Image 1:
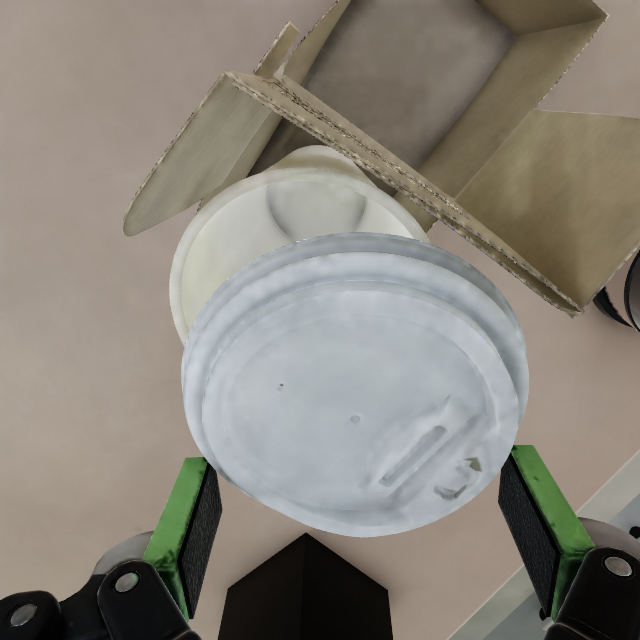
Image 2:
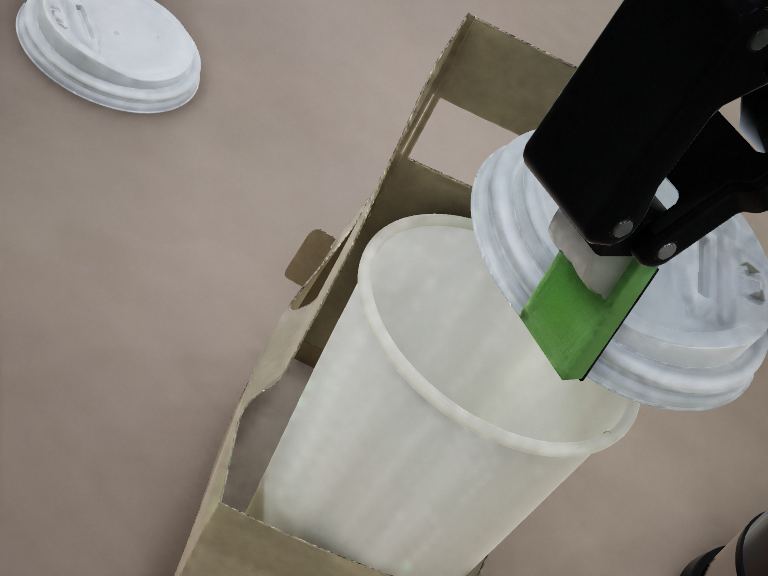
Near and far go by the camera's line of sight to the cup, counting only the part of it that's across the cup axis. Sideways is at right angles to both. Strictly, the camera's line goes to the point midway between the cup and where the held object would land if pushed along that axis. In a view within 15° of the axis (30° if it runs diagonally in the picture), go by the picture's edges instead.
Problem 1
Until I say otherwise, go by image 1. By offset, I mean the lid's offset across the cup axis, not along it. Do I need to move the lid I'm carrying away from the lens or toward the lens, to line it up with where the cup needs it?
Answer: I need to move it toward the lens.
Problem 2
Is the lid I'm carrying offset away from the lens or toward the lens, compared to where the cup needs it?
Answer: It's offset away from the lens.
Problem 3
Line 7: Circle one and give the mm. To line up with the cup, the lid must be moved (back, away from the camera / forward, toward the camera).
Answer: Forward, toward the camera, 9.3 mm
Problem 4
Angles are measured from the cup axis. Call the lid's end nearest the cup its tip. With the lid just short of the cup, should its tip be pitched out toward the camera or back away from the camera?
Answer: Back away from the camera
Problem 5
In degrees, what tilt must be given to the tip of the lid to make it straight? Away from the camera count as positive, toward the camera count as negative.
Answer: +5.0°
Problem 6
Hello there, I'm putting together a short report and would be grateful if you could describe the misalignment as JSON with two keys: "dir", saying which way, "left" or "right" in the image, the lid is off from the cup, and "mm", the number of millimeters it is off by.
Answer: {"dir": "right", "mm": 13.4}
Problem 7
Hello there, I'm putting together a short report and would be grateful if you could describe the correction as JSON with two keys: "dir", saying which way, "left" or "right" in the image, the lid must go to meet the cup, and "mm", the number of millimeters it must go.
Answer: {"dir": "left", "mm": 13.4}
